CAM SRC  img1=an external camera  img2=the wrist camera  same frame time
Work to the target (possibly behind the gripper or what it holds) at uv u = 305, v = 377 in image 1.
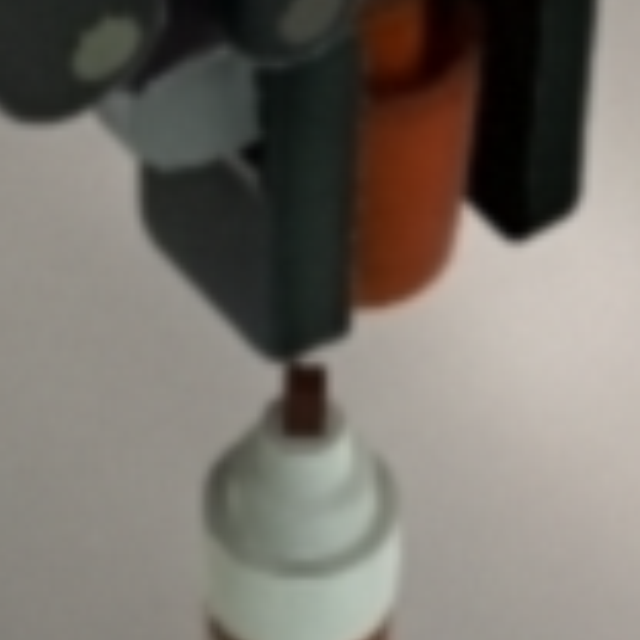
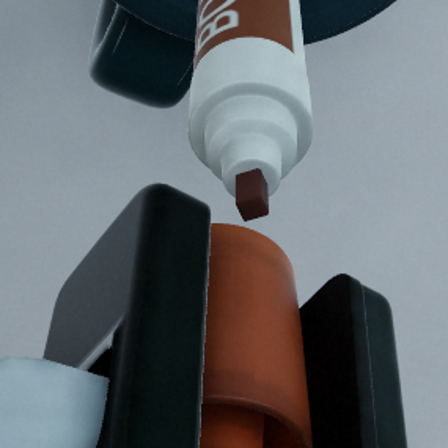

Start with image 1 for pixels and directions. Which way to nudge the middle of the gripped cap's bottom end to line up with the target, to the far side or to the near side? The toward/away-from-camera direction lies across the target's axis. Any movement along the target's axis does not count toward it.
near side
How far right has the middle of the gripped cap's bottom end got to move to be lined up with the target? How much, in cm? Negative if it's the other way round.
-0.33
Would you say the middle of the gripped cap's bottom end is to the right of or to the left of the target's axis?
right
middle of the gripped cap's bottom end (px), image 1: [349, 231]
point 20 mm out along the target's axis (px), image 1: [310, 222]
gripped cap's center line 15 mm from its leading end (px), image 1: [356, 108]
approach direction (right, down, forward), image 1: [-0.02, 0.72, 0.69]
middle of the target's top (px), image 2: [252, 209]
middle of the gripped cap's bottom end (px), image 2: [216, 281]
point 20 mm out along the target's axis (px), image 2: [253, 322]
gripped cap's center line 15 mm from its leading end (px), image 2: [214, 380]
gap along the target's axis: 1.54 cm
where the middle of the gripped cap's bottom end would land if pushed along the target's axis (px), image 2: [218, 197]
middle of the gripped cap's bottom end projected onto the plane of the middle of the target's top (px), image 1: [344, 349]
